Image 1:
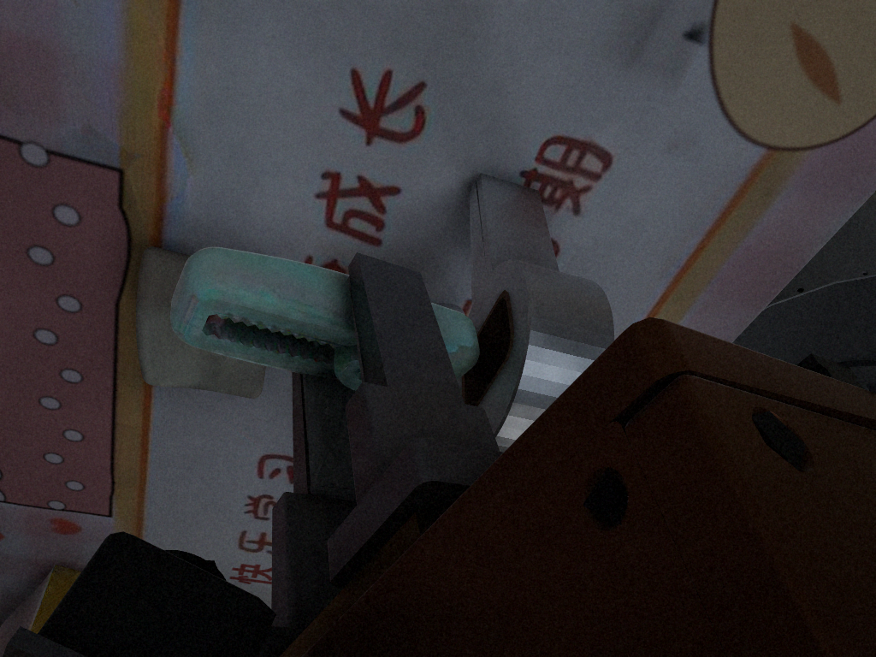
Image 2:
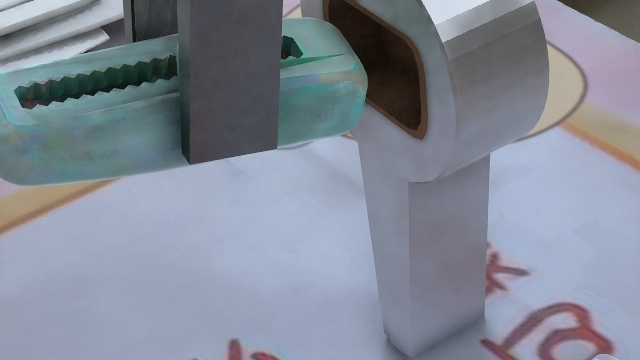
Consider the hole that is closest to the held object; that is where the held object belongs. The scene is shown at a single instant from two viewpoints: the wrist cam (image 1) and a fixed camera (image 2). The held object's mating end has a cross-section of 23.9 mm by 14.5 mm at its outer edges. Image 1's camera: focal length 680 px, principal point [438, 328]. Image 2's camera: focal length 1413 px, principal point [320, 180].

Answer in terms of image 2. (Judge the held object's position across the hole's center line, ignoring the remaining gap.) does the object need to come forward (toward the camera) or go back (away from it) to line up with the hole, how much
back, 2.0 mm
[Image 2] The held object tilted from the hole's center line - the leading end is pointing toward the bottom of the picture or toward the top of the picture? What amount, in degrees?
13° down
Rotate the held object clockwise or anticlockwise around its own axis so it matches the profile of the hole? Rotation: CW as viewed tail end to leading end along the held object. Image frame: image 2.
anticlockwise
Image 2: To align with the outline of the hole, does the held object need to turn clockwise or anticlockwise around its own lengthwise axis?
anticlockwise
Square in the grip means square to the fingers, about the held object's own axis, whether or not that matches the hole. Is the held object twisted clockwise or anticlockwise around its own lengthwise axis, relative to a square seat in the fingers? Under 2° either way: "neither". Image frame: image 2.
clockwise
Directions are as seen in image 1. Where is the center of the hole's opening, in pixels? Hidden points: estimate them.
[485, 355]
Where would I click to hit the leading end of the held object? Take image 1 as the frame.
[463, 359]
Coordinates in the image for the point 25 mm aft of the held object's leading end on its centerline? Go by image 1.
[374, 337]
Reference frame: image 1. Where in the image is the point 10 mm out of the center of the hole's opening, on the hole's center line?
[448, 347]
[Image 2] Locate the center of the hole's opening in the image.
[373, 62]
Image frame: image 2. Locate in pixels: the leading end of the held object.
[352, 68]
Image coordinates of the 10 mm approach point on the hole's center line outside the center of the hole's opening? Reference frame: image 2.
[330, 81]
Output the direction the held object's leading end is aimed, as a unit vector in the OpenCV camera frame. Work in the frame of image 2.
[0.91, -0.19, 0.37]
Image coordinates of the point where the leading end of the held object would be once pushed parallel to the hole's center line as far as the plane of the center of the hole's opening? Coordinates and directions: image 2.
[376, 57]
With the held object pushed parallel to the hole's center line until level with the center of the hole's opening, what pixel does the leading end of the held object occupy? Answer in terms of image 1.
[484, 363]
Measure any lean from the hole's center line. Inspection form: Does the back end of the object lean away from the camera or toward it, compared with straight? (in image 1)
The back end leans 13° toward the camera.
